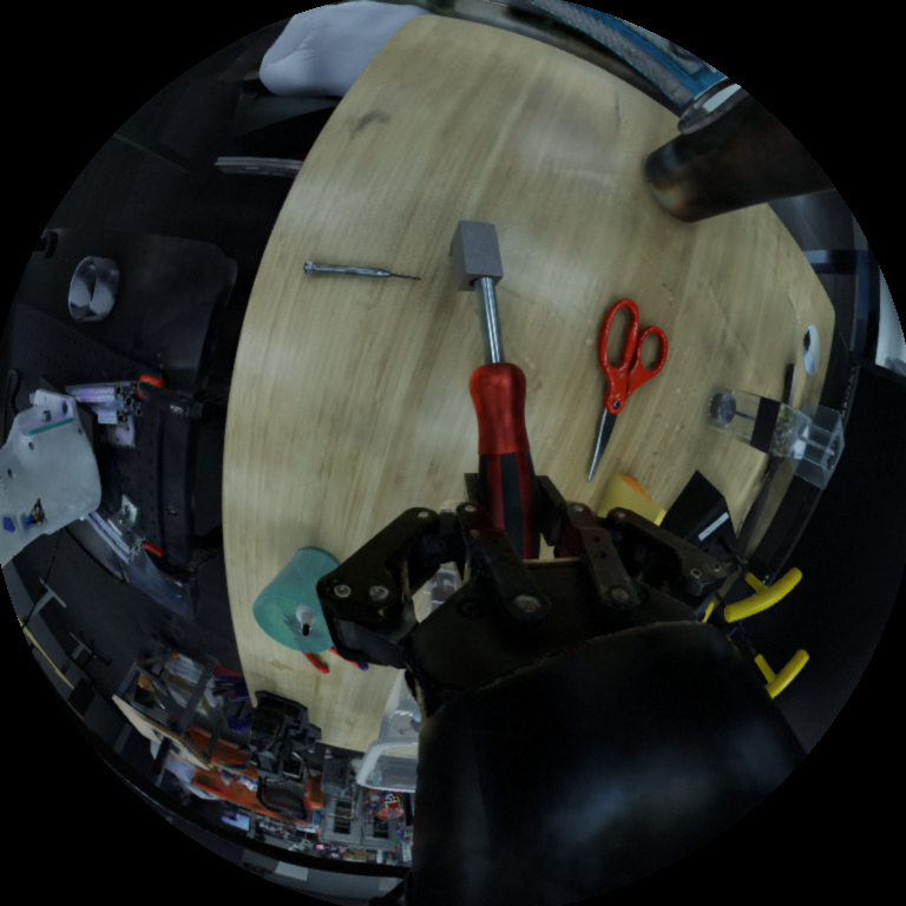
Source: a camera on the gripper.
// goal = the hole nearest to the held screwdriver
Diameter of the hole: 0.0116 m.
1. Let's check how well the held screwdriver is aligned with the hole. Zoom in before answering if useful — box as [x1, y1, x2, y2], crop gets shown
[410, 250, 530, 370]
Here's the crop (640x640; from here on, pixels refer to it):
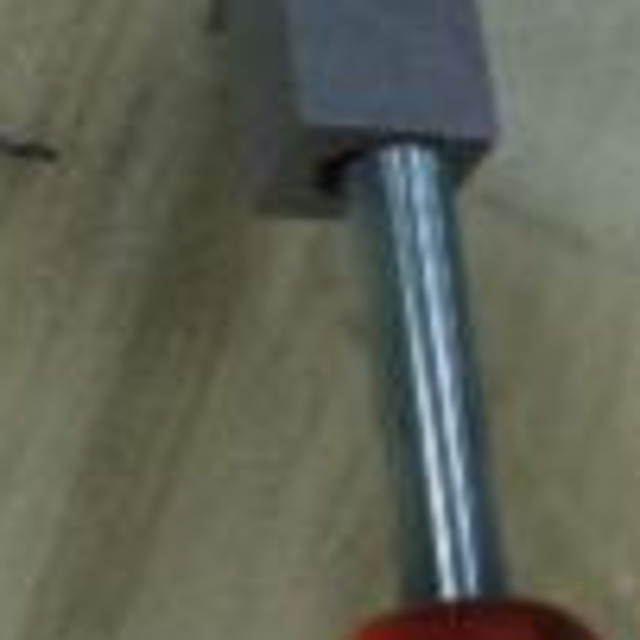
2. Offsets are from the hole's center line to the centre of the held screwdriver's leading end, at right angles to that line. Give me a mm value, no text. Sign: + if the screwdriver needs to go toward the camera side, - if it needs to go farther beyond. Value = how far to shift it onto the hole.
-7
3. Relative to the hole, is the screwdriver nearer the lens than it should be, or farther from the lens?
Nearer
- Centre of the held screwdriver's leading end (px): [395, 168]
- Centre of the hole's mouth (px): [367, 174]
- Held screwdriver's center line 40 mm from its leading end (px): [444, 531]
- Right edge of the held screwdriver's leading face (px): [448, 162]
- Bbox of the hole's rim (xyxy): [313, 147, 421, 199]
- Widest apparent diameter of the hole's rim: 109 px
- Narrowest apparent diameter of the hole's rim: 51 px
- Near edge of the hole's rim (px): [363, 148]
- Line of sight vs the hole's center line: 61°
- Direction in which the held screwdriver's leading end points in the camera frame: [-0.09, -0.99, -0.04]
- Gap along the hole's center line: 3 mm
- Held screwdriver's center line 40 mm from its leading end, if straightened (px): [439, 528]
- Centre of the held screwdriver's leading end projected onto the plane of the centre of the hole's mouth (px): [391, 140]
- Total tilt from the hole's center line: 2°
